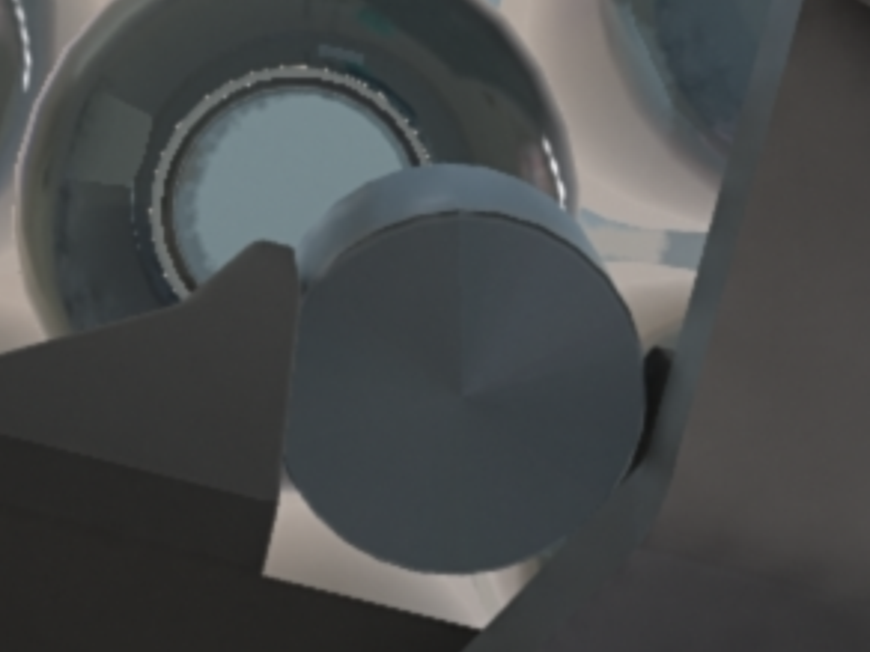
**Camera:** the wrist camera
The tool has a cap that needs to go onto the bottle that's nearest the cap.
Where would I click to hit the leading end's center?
(444, 332)
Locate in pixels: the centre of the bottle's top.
(293, 209)
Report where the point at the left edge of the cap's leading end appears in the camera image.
(270, 334)
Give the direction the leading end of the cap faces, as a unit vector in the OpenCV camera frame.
[-0.10, -0.13, 0.99]
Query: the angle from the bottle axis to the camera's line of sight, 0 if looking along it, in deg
1
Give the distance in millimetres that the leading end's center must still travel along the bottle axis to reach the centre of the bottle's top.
Unclear when looking along the axis: roughly 1 to 22 mm. A side view would settle it.
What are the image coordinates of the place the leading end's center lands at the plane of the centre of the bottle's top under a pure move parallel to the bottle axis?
(437, 325)
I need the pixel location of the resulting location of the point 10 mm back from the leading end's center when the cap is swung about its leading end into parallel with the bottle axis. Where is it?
(451, 339)
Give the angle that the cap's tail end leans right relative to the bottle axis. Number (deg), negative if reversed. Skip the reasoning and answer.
1
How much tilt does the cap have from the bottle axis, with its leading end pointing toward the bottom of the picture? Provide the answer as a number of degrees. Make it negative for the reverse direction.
-13
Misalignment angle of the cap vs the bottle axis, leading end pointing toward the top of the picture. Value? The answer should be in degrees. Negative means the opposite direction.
13
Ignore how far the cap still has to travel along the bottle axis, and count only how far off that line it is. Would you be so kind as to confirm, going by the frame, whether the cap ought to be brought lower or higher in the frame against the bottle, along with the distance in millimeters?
Higher, 9.9 mm
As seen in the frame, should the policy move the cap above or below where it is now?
Above
